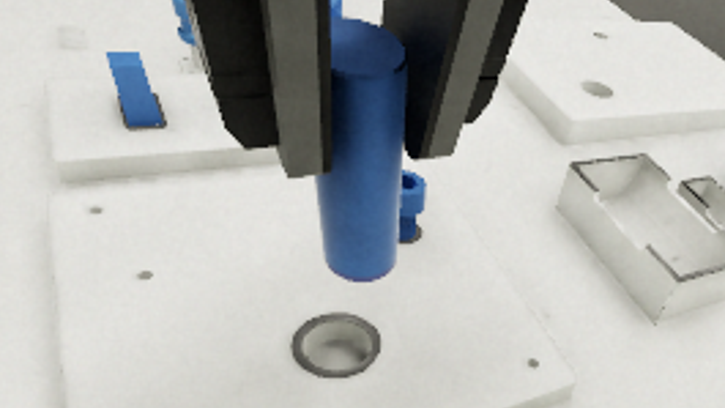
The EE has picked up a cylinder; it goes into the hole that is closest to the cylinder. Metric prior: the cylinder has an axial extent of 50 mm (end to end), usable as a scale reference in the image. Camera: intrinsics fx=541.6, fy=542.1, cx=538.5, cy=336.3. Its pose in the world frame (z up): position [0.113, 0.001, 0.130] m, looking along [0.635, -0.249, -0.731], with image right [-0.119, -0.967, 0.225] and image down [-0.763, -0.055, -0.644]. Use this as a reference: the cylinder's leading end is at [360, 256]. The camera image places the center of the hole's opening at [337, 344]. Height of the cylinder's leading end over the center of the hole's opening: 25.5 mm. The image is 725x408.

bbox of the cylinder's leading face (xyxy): [323, 230, 396, 284]
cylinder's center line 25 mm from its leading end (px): [359, 172]
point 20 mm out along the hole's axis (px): [333, 288]
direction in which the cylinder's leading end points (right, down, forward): [-0.26, 0.53, 0.81]
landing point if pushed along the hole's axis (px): [362, 328]
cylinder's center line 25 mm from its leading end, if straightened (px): [359, 160]

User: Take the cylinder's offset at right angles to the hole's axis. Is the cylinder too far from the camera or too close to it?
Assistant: Too far from the camera, by 4.8 mm.

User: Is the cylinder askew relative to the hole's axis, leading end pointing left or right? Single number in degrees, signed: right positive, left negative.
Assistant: 0.0

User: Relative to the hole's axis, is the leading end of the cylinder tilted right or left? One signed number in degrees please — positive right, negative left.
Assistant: 0.0

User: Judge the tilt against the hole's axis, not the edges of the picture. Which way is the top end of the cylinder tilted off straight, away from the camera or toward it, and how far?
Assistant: Toward the camera, 8.1 degrees

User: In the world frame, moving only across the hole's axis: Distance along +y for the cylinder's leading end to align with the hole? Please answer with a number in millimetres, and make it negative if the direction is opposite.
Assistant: 5.6

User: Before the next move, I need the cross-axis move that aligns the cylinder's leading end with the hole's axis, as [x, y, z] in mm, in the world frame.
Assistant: [-5.6, 5.6, 0.0]

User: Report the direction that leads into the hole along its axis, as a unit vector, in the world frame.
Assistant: [0.00, 0.00, -1.00]

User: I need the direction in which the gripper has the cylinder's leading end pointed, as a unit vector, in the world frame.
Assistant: [0.14, 0.02, -0.99]
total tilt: 8.1°
